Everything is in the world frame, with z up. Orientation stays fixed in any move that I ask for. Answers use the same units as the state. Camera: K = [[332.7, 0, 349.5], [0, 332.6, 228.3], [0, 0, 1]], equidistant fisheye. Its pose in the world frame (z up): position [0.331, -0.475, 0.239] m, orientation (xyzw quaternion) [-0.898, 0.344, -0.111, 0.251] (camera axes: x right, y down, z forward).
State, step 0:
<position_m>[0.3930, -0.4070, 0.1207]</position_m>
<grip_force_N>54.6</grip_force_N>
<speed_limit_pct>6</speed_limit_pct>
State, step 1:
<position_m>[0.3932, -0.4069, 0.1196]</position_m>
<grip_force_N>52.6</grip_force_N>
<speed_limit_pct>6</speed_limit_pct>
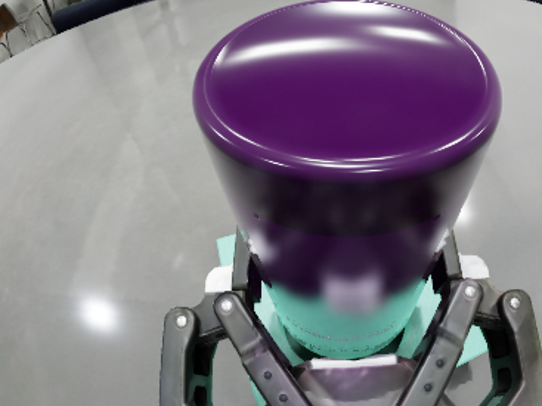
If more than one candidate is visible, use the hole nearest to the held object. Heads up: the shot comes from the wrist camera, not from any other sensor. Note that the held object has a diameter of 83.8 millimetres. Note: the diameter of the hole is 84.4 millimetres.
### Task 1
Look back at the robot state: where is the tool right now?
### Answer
[0.3932, -0.4069, 0.1196]
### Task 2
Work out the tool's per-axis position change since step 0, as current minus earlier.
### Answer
[0.0002, 0.0001, -0.0011]
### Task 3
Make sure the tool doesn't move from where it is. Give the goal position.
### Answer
[0.3932, -0.4069, 0.1196]
